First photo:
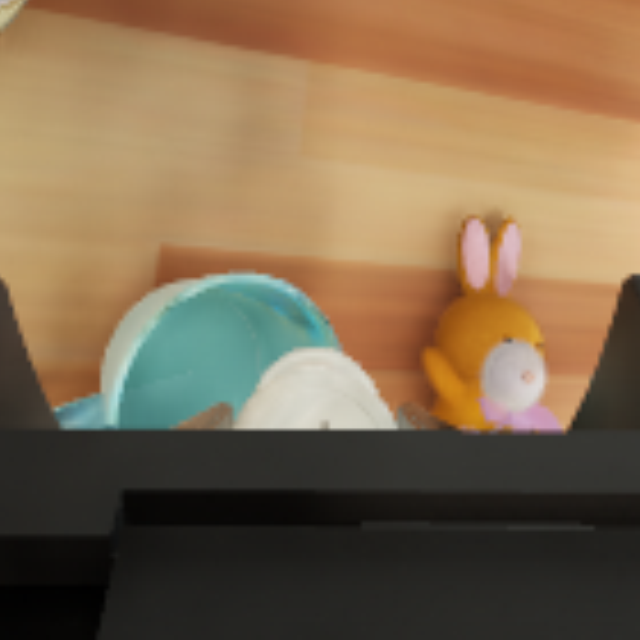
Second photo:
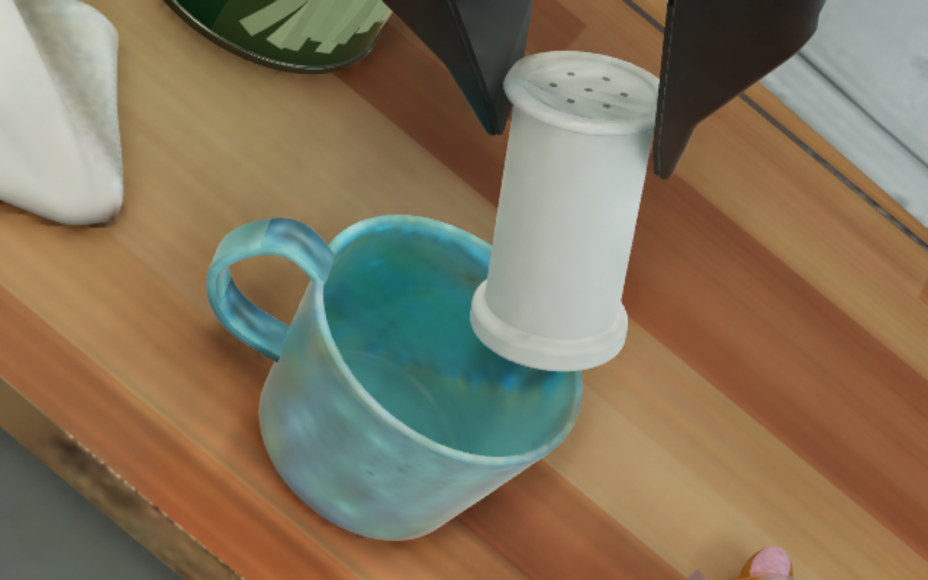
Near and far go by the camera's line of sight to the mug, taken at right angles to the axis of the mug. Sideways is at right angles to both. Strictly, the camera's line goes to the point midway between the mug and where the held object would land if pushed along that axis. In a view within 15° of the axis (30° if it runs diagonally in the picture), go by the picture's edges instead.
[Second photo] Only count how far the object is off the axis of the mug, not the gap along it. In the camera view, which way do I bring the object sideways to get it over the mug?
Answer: To the left

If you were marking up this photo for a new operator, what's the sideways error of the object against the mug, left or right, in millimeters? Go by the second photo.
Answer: Right, 12.9 mm

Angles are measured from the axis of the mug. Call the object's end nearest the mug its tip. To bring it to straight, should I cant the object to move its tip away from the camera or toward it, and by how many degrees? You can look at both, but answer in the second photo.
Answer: Tip away from the camera, 4°

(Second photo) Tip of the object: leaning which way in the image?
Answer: Right
